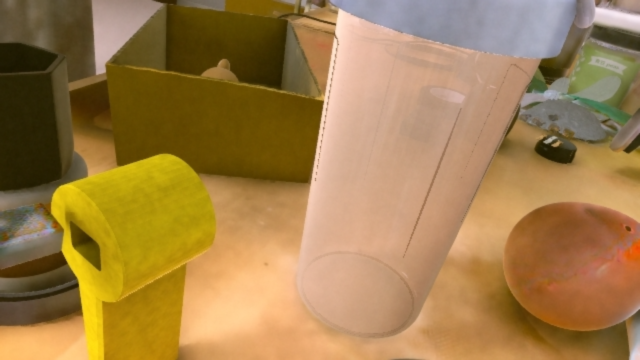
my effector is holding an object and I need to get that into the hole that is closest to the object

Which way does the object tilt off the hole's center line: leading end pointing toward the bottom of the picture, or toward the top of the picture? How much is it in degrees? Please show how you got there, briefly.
Leading end at [53, 226]
10 mm back along its center line: [13, 236]
If it were straight, that would be at [14, 240]
The difference has a component of 4.6 px toward the top of the picture
At about 3.81 px/mm, that's 4.6 / 3.81 = 1.2 mm
Its rear end leans asin(1.2 / 10) = 7° that way, so its leading end points toward the bottom of the picture
Answer: Down, 7°
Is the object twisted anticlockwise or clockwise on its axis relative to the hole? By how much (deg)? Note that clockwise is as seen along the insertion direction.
Clockwise, 8°
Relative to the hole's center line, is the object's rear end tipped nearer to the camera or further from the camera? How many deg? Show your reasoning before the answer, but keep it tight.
Leading end at [53, 226]
10 mm back along its center line: [13, 236]
If it were straight, that would be at [14, 240]
The difference has a component of 0.4 px nearer to the camera
At about 1.21 px/mm, that's 0.4 / 1.21 = 0.3 mm
Its rear end leans asin(0.3 / 10) = 2° that way, so its leading end points further from the camera
Answer: Nearer, 2°
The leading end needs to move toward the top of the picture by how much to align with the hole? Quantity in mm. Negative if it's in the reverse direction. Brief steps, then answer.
Leading end at [53, 226], hole at [85, 245]
Gap along the axis ≈ 5.4 mm
Pushed straight in, it lands at [72, 219]
Its miss has a component of 29.7 px toward the top of the picture
Scale that way ≈ 3.45 px/mm
Offset = 29.7 / 3.45 = 8.6 mm
Answer: -8.6
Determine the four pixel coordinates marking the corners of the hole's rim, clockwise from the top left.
[69, 218], [99, 244], [101, 273], [72, 246]
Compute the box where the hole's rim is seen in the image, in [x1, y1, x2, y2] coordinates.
[69, 218, 101, 273]
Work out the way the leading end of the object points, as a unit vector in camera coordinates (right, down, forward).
[0.60, -0.19, 0.78]
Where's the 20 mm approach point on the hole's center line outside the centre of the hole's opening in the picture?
[10, 278]
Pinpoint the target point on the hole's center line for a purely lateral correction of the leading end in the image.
[66, 253]
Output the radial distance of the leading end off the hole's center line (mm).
8.6 mm
